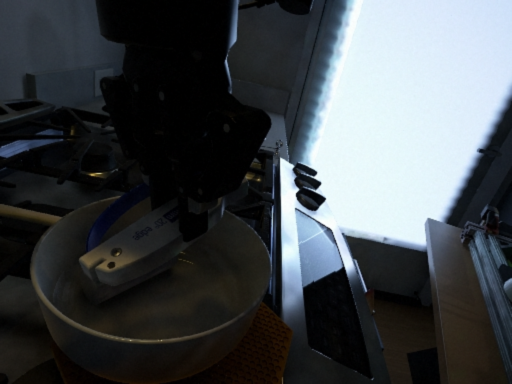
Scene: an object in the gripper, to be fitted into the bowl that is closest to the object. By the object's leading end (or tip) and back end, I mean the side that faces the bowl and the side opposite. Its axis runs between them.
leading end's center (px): (171, 217)
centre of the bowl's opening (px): (164, 247)
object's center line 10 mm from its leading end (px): (170, 208)
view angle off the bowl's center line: 53 degrees
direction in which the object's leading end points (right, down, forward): [-0.09, 0.74, 0.67]
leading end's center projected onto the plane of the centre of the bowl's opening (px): (168, 241)
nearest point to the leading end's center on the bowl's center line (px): (166, 222)
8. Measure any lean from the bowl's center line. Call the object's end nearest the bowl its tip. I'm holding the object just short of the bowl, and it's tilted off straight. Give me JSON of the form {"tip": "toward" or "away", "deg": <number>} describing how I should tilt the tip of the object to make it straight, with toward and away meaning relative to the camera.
{"tip": "toward", "deg": 15}
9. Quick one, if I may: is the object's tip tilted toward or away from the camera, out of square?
Away
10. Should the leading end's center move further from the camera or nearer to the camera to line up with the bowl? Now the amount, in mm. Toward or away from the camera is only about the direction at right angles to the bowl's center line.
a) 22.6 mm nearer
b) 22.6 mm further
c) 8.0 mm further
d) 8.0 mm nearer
d
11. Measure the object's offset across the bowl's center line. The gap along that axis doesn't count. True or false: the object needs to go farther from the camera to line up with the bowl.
False
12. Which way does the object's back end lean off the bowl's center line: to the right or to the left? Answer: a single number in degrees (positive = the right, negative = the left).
-9
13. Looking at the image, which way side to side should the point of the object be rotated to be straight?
Left
